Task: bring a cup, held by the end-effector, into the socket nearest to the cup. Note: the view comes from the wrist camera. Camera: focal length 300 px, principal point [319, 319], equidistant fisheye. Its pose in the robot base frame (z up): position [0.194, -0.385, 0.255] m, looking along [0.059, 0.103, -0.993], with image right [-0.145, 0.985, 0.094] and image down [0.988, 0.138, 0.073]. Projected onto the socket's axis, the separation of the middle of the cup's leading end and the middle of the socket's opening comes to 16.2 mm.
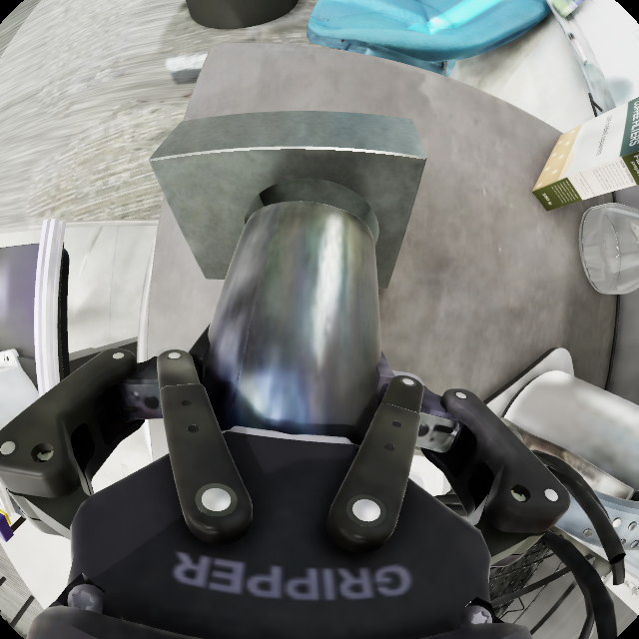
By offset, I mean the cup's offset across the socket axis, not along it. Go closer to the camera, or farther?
Farther.
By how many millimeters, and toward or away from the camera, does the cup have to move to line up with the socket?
16.3 mm away from the camera.
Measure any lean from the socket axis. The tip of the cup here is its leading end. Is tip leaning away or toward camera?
toward
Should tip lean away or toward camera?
away
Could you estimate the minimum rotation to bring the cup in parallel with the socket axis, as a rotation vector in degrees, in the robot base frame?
[0, -19, 0]
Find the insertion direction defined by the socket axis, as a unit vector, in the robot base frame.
[-0.85, 0.00, -0.52]
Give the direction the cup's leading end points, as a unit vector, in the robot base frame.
[-0.97, -0.01, -0.22]
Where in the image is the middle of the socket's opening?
[310, 232]
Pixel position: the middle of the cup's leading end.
[309, 233]
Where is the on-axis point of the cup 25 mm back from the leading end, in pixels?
[302, 283]
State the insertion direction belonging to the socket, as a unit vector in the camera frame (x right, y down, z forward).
[0.07, -0.88, 0.47]
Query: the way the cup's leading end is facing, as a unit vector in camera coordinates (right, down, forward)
[0.11, -0.98, 0.16]
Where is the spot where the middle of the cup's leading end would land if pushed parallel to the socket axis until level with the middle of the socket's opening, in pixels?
[312, 211]
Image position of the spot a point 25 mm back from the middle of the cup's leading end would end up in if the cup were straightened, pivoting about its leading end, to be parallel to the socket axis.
[304, 275]
